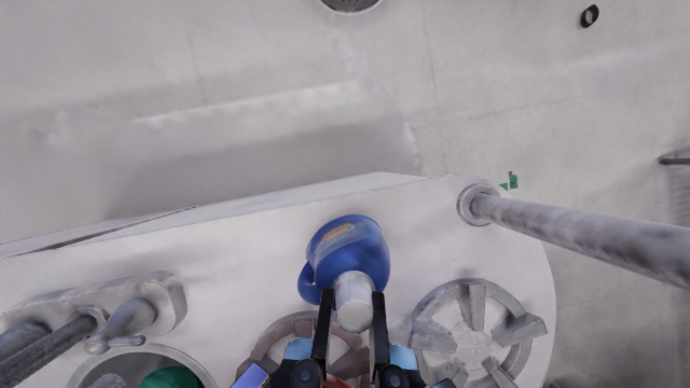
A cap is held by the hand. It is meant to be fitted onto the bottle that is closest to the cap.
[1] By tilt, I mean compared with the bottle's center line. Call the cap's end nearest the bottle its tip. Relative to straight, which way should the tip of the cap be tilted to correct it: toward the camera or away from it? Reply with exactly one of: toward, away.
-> away
